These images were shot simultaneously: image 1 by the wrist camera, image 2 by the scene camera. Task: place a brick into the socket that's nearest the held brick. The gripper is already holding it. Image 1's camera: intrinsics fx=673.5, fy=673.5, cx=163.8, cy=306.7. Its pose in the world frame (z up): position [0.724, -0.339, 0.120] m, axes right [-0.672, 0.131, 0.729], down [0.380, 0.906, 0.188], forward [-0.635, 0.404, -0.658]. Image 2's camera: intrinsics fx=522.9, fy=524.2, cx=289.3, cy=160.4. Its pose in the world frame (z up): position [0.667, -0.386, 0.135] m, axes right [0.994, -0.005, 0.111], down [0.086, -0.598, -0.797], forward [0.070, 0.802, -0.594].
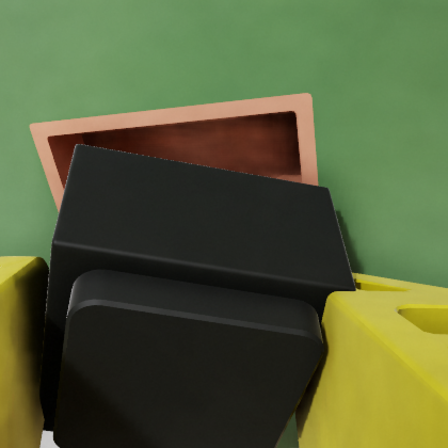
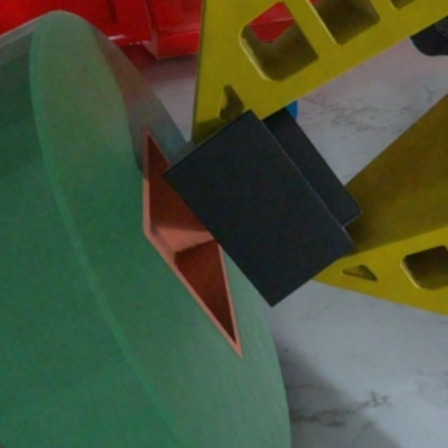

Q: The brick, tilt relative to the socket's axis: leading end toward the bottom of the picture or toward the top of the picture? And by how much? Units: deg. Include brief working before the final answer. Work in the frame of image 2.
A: Leading end at (221,218)
20 mm back along its center line: (299,160)
If it were straight, that would be at (309,176)
The difference has a component of 19.1 px toward the top of the picture
At about 4.88 px/mm, that's 19.1 / 4.88 = 3.9 mm
Its back end leans asin(3.9 / 20) = 11° that way, so its leading end points toward the bottom of the picture
Final answer: down, 11 deg
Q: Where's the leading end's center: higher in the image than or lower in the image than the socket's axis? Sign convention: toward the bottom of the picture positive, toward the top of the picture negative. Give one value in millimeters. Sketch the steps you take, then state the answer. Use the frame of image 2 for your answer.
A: Leading end at (221,218), socket at (190,235)
Gap along the axis ≈ 7.4 mm
Pushed straight in, it lands at (189,233)
Its miss has a component of 2.0 px toward the top of the picture
Scale that way ≈ 4.86 px/mm
Offset = 2.0 / 4.86 = 0.4 mm
Final answer: -0.4
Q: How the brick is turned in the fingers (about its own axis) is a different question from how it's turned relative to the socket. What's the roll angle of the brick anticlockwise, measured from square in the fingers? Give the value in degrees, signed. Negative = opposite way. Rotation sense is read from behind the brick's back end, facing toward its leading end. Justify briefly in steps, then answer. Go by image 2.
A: Across its leading end, its midline runs from (173,158) to (267,274)
Square in the fingers, that would run from (172,162) to (266,268)
So it's rolled about 11° clockwise
Final answer: -11
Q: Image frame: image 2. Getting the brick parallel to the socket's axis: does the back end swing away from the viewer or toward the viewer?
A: away
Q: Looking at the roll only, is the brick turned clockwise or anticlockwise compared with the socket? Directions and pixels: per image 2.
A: clockwise
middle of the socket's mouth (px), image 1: (187,233)
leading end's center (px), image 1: (179,264)
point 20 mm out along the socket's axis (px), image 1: (155,323)
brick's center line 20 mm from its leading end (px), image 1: (178,374)
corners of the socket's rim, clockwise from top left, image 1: (46,136), (295,110), (314,321), (108,324)
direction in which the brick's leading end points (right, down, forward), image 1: [0.03, -0.68, 0.73]
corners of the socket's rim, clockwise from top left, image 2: (147,133), (216,236), (237,345), (149,232)
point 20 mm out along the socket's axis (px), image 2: (278,193)
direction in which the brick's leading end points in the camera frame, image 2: [-0.80, 0.60, 0.04]
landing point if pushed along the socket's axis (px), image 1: (190,234)
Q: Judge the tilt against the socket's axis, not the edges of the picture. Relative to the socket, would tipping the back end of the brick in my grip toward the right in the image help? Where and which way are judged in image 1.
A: No
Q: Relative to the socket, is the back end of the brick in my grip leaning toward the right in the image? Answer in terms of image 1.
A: Yes
